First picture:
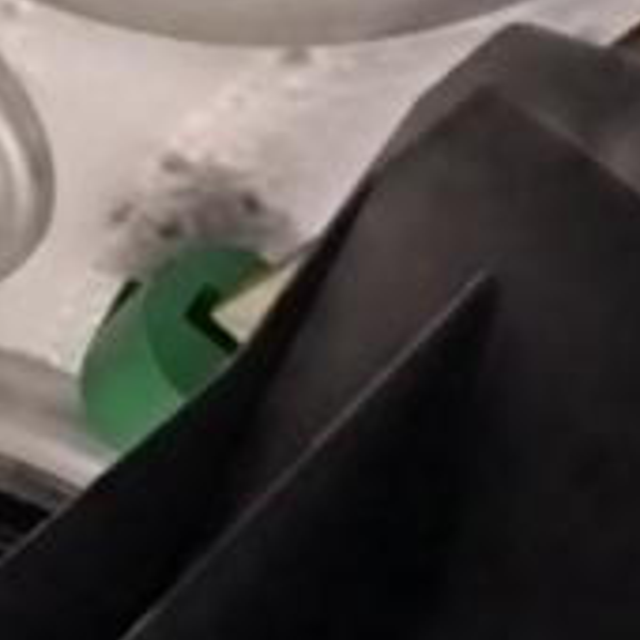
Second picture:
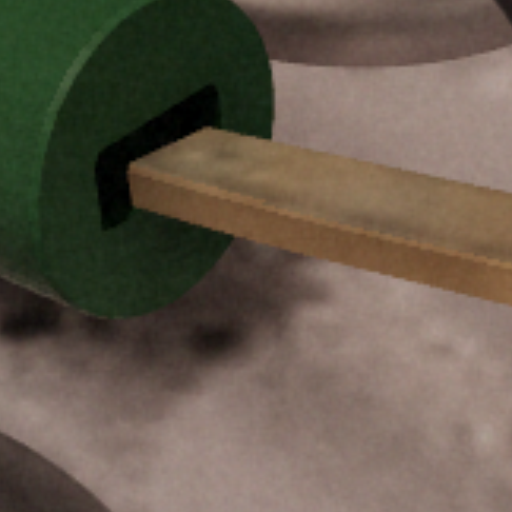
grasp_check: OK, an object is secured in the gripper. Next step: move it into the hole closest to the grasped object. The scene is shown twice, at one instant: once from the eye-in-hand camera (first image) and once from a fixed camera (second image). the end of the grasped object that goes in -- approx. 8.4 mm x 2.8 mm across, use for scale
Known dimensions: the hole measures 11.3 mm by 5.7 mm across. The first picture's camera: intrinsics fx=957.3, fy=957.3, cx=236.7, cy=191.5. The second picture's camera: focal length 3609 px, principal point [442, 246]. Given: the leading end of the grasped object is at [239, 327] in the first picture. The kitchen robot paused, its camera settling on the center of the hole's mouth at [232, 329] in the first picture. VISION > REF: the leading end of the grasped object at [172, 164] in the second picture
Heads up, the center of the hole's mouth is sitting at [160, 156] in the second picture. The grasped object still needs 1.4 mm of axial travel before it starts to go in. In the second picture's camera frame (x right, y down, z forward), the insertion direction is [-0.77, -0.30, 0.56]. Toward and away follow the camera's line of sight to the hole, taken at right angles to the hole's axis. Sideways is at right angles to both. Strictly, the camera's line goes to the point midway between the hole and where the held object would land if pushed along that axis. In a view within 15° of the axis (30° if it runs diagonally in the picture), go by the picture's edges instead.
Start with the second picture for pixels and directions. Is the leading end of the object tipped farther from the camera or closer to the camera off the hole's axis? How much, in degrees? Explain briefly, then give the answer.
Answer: If it were straight, the object would be seen about 52° from end-on
It's seen about 46° from end-on
Its rear end leans 52 - 46 = 6° closer to the camera, so its leading end points farther from the camera
=> 6° farther
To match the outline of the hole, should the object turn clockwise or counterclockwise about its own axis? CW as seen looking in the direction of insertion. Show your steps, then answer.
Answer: Across its leading end, its midline runs from [169, 144] to [175, 185]
Matched to the hole, that would run from [167, 145] to [176, 184]
So it's rolled about 6° clockwise
=> counterclockwise
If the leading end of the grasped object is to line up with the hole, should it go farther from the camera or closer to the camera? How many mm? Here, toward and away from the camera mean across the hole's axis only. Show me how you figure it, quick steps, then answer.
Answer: The second picture: leading end at [172, 164], hole at [160, 156]
The first picture: leading end at [239, 327], hole at [232, 329]
Let g be the gap along the axis, d the offset away from the second picture's camera, and s the offset downward in the second picture
s ≈ 0.2 mm
In the second picture it looks 0.9 mm out along the axis: 0.78 g + 0.62 d = 0.9
In the first picture it looks 0.4 mm across the axis (down is positive): -0.92 d + 0.39 s = 0.4
Solving: g = 1.4 mm, d = -0.4 mm
=> 0.4 mm farther
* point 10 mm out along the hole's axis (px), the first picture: [271, 299]
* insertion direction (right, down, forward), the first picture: [-0.43, 0.43, 0.79]
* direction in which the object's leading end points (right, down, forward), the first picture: [-0.37, 0.32, 0.87]
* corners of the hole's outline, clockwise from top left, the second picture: [92, 155], [217, 78], [225, 156], [102, 235]
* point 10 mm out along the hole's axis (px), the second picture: [280, 203]
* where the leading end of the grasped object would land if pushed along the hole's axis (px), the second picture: [156, 158]
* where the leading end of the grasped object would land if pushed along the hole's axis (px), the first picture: [234, 331]
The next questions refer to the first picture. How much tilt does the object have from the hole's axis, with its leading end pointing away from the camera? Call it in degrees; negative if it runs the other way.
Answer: 8
